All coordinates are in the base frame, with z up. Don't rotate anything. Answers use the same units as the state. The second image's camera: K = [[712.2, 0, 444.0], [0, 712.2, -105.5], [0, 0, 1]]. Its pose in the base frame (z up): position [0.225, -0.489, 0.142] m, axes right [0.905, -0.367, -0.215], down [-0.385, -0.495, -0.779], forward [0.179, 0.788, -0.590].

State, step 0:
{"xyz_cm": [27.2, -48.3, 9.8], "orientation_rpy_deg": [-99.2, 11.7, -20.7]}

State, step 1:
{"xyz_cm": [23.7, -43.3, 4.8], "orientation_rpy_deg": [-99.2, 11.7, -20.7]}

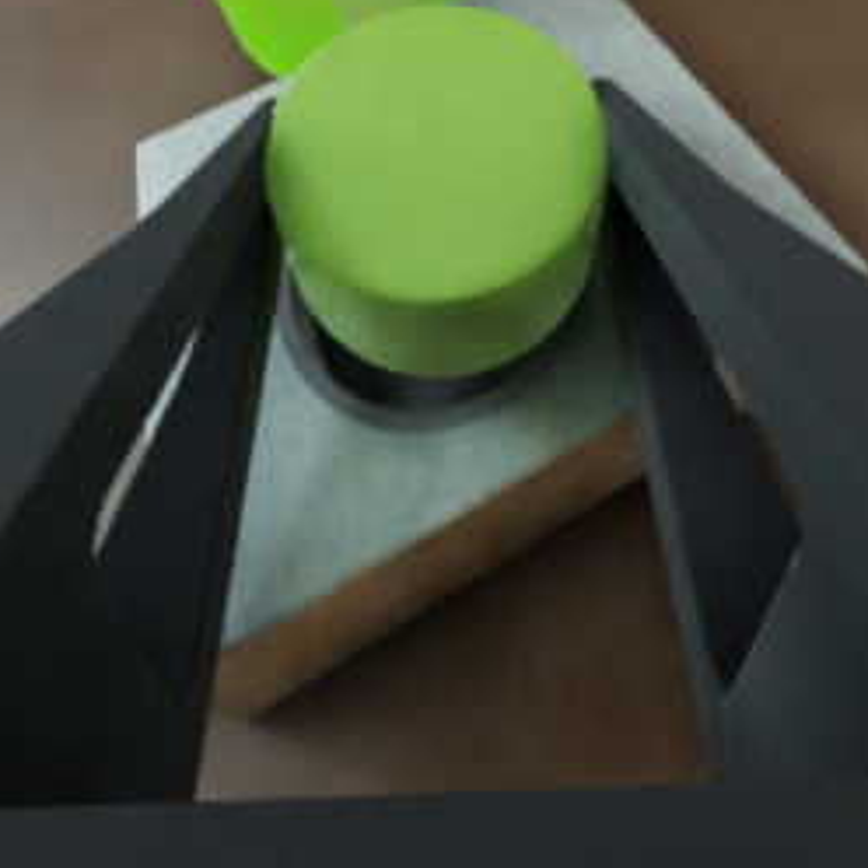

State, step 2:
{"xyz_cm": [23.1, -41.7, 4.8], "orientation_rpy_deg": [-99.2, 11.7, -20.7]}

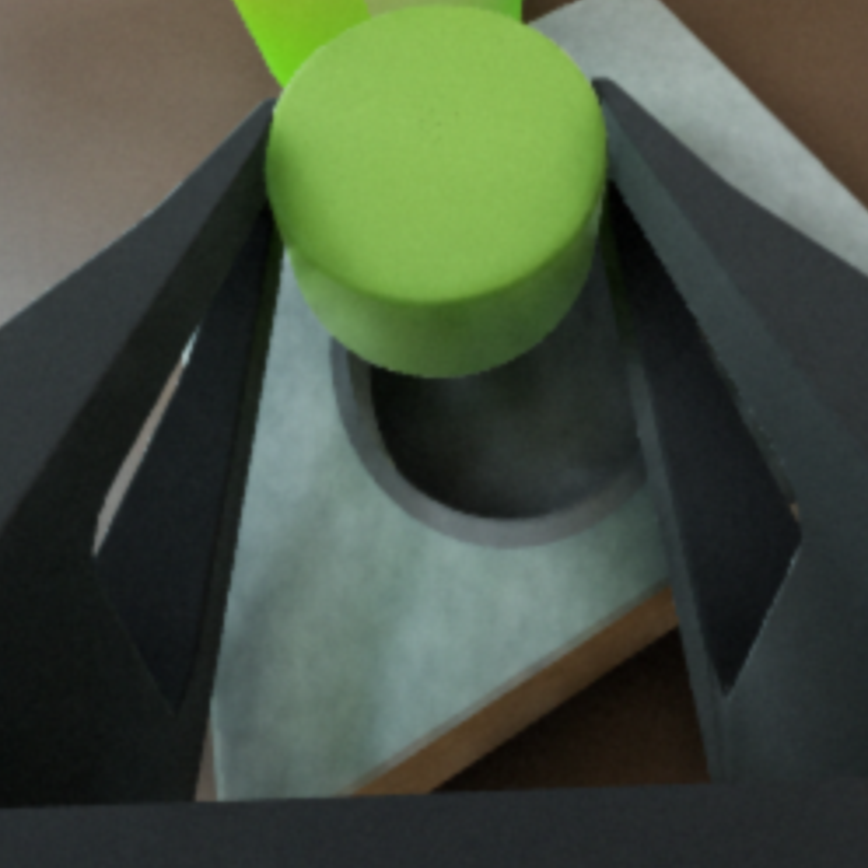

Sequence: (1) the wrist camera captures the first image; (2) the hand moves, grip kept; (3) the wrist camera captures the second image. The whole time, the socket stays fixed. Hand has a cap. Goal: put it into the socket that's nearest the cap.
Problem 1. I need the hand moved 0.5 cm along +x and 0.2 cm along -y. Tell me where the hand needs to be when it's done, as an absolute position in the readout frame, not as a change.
[23.6, -41.9, 4.8]

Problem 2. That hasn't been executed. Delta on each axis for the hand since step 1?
[-0.6, 1.6, 0.0]

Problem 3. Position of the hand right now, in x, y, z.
[23.1, -41.7, 4.8]

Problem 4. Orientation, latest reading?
[-99.2, 11.7, -20.7]
